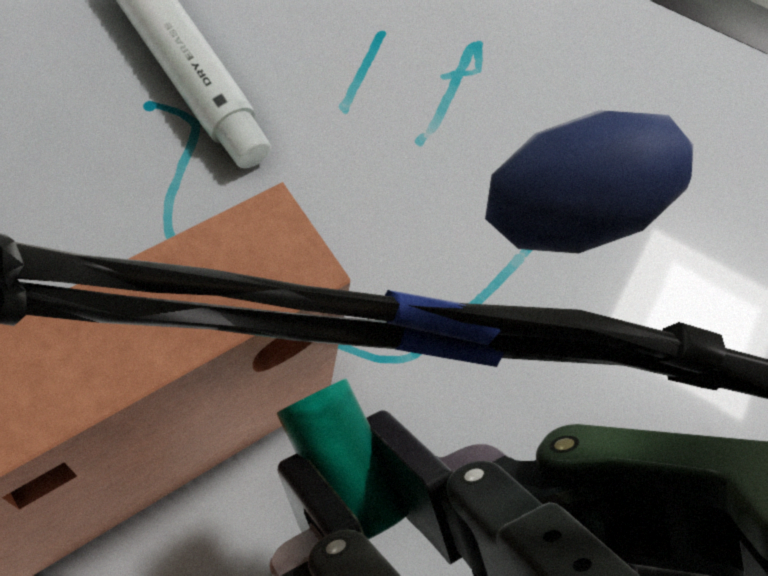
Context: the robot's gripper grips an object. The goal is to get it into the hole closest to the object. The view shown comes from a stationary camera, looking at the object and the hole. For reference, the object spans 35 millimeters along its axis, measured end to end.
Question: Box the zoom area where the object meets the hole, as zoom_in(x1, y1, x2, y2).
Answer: zoom_in(130, 180, 510, 560)
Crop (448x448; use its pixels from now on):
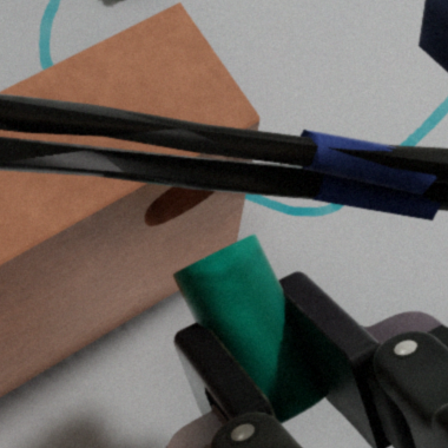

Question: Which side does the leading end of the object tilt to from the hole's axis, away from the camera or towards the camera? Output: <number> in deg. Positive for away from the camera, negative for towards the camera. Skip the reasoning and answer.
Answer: -13

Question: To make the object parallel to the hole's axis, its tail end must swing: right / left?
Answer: right

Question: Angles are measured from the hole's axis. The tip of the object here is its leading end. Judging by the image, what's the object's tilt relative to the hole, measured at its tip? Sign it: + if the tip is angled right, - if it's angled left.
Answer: 7°

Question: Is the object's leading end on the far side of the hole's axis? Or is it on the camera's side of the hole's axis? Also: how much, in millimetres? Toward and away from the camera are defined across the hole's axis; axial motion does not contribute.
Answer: far side, 6.9 mm

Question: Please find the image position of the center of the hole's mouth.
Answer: (186, 195)

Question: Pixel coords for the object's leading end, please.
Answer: (213, 253)

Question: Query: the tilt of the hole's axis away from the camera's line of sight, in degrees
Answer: 73°

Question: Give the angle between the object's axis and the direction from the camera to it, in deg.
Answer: 90°

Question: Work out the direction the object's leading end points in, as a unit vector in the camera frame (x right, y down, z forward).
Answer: [-0.45, -0.89, 0.08]

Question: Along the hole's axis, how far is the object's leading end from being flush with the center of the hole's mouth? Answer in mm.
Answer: 11.2 mm

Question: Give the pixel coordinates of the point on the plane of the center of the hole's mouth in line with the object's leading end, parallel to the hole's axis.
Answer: (184, 208)
